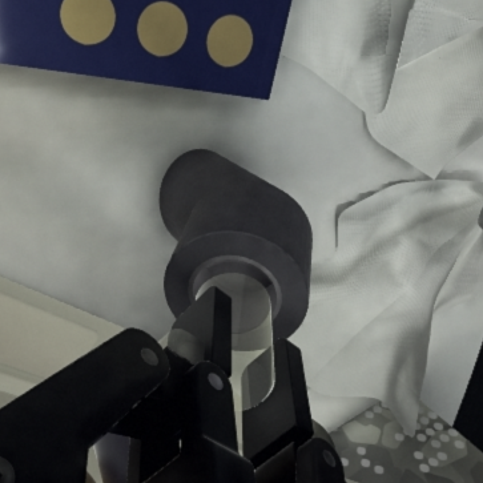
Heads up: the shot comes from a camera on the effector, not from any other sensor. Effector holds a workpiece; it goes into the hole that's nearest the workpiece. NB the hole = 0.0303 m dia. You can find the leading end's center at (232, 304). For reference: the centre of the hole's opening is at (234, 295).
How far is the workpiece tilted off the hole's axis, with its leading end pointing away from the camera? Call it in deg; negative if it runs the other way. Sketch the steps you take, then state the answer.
If it were straight, the workpiece would be seen about 38° from end-on
It's seen about 36° from end-on
Its tail end leans 38 - 36 = 2° towards the camera, so its leading end points away from the camera
So: +2
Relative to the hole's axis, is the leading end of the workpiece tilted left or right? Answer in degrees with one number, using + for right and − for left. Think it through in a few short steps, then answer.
Leading end at (232, 304)
30 mm back along its center line: (231, 362)
If it were straight, that would be at (218, 362)
The difference has a component of 13.3 px right
At about 3.3 px/mm, that's 13.3 / 3.3 = 4.0 mm
Its tail end leans asin(4.0 / 30) = 8° that way, so its leading end points left
So: -8
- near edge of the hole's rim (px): (242, 260)
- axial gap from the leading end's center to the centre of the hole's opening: 4.8 mm
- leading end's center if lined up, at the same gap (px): (232, 303)
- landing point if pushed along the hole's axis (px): (234, 296)
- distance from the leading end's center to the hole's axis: 0.5 mm
